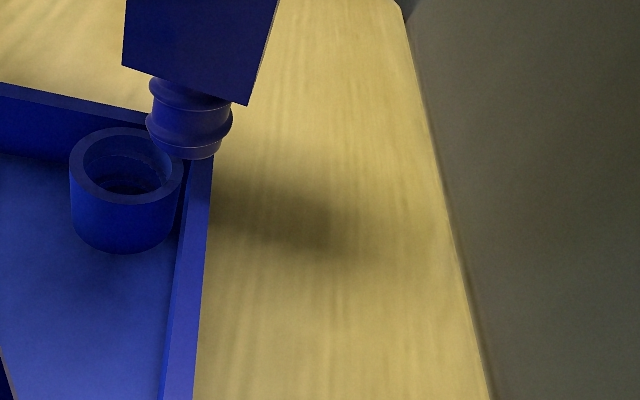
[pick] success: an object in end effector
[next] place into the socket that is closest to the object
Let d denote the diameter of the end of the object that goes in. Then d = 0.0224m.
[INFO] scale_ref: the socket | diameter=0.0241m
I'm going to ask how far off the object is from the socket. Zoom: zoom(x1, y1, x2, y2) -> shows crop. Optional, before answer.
zoom(60, 10, 320, 270)
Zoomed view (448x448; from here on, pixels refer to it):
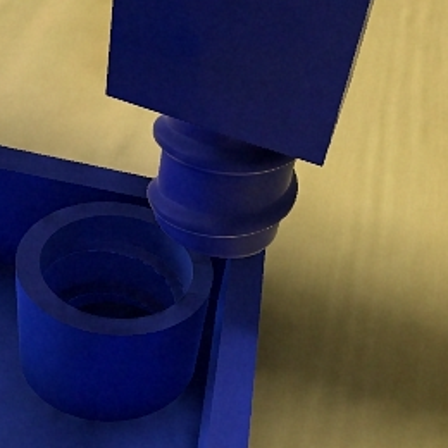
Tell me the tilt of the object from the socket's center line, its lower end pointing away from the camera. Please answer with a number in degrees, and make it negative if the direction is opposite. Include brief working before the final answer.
If it were straight, the object would be seen about 48° from end-on
It's seen about 54° from end-on
Its rear end leans 54 - 48 = 6° further from the camera, so its lower end points nearer to the camera
Answer: -6
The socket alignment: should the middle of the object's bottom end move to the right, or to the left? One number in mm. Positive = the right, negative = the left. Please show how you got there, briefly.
Lower end at (216, 220), socket at (119, 264)
Gap along the axis ≈ 13.1 mm
Pushed straight in, it lands at (205, 273)
Its miss has a component of 87.1 px to the right
Scale that way ≈ 6.03 px/mm
Offset = 87.1 / 6.03 = 14.4 mm
Answer: -14.4
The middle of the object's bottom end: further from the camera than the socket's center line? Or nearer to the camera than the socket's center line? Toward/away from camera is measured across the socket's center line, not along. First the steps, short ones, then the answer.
Lower end at (216, 220), socket at (119, 264)
Gap along the axis ≈ 13.1 mm
Pushed straight in, it lands at (205, 273)
Its miss has a component of 3.6 px further from the camera
Scale that way ≈ 4.1 px/mm
Offset = 3.6 / 4.1 = 0.9 mm
Answer: further
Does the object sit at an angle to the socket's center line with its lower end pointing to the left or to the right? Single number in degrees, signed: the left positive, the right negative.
0
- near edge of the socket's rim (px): (108, 318)
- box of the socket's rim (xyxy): [39, 215, 193, 318]
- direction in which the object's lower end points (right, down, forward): [-0.34, 0.71, 0.61]
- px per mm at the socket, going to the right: 6.3
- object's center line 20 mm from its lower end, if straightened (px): (235, 124)
